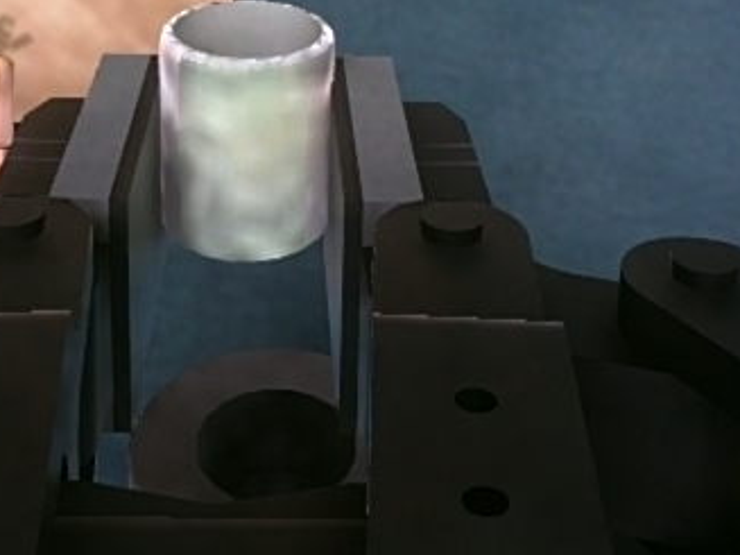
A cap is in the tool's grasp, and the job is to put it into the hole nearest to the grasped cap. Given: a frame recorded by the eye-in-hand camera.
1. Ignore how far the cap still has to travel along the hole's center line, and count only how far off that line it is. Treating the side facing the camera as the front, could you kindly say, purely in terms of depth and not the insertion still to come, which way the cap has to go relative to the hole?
Toward the back
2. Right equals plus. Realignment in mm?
3 mm
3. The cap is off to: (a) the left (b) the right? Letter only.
a
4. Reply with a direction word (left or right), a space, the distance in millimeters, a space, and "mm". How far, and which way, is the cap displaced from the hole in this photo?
left 3 mm
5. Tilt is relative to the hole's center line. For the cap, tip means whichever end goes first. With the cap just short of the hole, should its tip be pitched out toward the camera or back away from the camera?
Back away from the camera
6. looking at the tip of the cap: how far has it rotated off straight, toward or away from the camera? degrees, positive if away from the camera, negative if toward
-5.5°
